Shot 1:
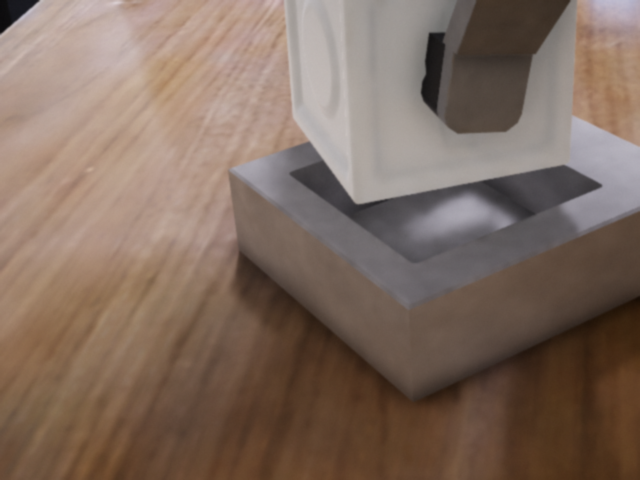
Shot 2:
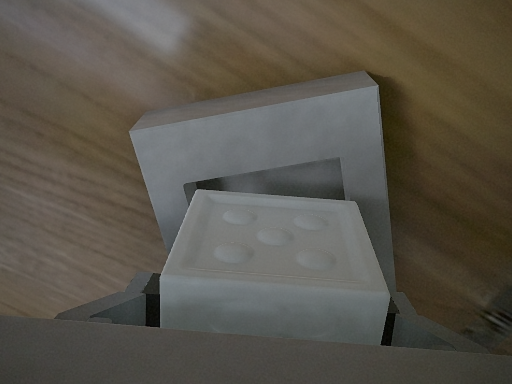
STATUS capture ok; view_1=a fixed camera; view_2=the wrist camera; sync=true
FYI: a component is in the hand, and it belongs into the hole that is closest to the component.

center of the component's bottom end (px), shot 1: [424, 141]
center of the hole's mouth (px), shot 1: [440, 179]
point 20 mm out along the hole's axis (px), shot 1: [438, 107]
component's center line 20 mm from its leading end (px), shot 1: [422, 65]
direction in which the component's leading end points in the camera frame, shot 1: [0.06, 0.87, 0.49]
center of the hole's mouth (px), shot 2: [276, 240]
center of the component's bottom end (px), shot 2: [270, 263]
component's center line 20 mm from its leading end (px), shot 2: [268, 297]
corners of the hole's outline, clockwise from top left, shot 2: [182, 183], [344, 155], [361, 292], [218, 312]
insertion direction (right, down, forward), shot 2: [0.02, -0.42, 0.91]
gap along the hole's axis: 10.5 mm
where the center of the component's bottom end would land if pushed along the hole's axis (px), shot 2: [269, 247]
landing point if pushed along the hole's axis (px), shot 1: [425, 178]
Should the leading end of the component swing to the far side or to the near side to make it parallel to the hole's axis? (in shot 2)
near side
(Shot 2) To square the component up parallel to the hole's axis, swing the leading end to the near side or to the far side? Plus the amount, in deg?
near side, 2°
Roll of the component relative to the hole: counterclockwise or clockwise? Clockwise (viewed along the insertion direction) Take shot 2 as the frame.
clockwise
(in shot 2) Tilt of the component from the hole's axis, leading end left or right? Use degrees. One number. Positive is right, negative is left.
1
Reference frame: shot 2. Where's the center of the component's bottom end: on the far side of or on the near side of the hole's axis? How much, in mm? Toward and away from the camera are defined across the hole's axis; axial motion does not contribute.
far side, 3.1 mm
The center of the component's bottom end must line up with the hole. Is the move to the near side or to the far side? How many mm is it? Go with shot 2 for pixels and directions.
near side, 3.1 mm
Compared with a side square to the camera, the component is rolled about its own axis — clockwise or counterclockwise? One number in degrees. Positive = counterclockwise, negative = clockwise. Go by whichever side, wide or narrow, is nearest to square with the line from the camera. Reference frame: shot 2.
-3
